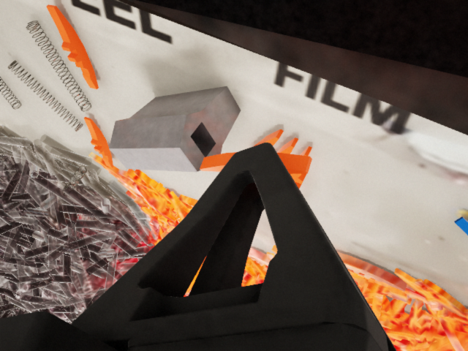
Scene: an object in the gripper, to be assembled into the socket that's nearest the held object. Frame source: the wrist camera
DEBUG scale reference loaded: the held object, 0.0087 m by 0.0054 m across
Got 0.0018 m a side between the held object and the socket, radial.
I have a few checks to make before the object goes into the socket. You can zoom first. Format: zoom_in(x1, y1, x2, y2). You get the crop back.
zoom_in(130, 40, 290, 200)
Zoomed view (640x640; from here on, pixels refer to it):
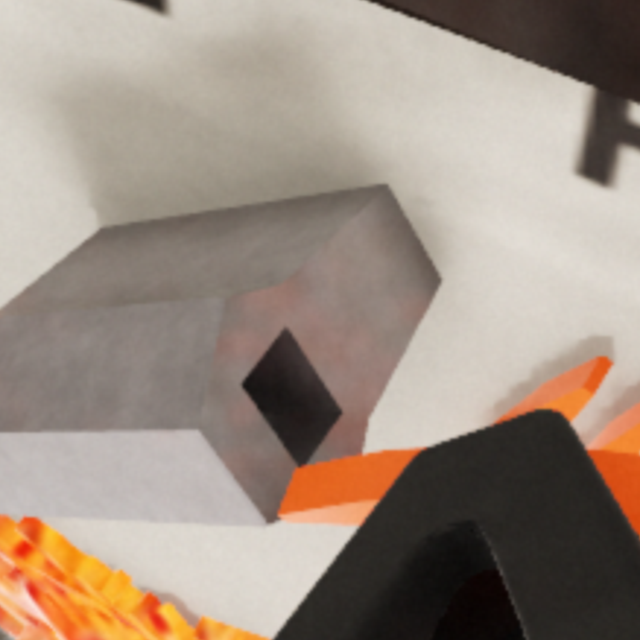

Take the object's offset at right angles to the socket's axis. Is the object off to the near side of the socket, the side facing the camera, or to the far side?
near

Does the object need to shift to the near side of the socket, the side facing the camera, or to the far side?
far

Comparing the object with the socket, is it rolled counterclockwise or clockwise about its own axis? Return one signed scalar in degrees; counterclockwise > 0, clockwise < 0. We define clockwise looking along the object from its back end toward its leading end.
+15

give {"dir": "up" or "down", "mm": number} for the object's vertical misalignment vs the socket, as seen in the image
{"dir": "down", "mm": 9.8}

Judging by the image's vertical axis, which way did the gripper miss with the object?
Down

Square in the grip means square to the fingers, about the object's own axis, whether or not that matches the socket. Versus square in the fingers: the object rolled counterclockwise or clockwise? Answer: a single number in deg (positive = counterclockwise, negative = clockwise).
+12

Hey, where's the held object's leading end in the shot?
[290, 494]

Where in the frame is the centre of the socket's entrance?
[293, 398]

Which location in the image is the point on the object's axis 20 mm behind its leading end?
[445, 497]

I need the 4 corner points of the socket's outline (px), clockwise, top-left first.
[286, 325], [343, 412], [301, 470], [240, 384]

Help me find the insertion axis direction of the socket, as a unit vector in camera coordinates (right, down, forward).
[-0.76, -0.04, 0.65]

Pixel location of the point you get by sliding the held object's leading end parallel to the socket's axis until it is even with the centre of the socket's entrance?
[250, 493]

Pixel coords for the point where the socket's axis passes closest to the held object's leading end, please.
[333, 397]
